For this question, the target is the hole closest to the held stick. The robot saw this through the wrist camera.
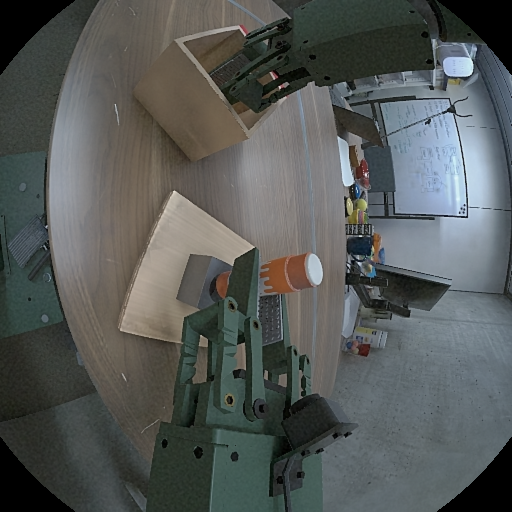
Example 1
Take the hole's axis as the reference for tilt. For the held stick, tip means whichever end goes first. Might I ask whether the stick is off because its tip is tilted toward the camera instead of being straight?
No
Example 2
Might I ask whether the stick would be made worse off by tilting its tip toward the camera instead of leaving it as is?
No
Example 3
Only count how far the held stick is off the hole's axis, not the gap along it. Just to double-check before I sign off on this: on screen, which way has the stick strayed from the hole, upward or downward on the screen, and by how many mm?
Upward, 3.8 mm
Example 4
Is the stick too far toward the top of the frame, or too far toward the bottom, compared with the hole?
Too far toward the top
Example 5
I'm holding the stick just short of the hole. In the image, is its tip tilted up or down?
Down
